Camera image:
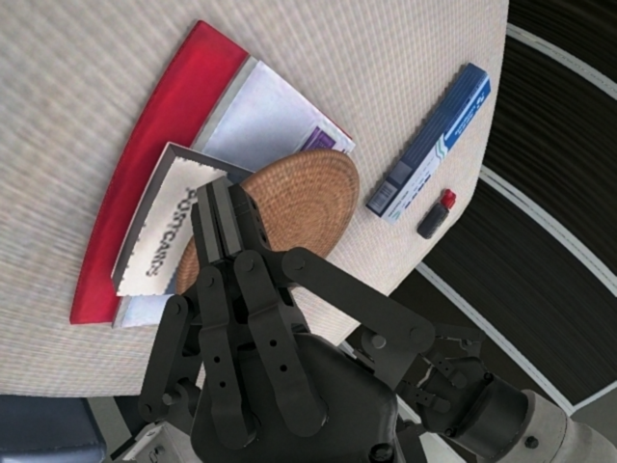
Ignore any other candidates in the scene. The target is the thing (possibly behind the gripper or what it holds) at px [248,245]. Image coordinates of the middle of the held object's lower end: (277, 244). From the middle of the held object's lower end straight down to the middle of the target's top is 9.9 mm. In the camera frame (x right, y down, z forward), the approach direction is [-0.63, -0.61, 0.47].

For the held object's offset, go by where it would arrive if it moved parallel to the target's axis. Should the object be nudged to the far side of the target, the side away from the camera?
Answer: No
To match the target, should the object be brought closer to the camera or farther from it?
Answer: Closer
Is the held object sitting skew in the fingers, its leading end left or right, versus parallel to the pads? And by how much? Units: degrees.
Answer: left, 24°
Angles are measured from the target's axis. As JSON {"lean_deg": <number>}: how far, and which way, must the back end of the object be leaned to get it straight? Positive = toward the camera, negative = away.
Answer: {"lean_deg": 3}
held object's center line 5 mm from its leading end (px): (281, 249)
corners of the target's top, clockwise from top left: (176, 154), (342, 210), (284, 288), (115, 296)
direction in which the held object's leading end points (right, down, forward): [-0.65, -0.63, 0.42]
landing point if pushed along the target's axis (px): (269, 236)
